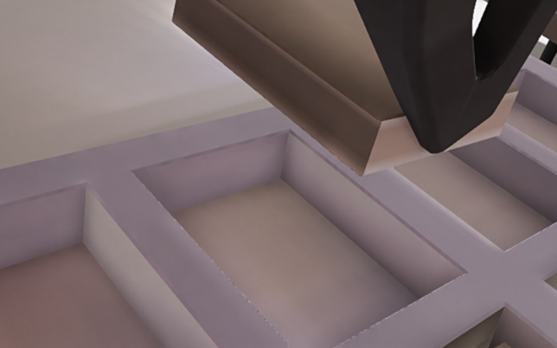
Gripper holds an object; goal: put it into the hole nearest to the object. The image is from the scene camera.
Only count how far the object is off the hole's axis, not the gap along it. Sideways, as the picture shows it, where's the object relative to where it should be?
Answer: Too far right
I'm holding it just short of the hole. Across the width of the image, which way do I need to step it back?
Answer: To the left.
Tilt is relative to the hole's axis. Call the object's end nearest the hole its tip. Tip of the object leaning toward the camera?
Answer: Yes
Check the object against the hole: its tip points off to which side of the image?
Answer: Left
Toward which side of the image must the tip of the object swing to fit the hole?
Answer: Right
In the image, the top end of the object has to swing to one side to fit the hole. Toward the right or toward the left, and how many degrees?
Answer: Toward the left, 4°
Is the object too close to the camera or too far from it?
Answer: Too far
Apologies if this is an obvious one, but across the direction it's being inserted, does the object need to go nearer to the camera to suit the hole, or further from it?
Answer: nearer
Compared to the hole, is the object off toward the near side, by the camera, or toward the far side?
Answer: Toward the far side, 2.1 mm.
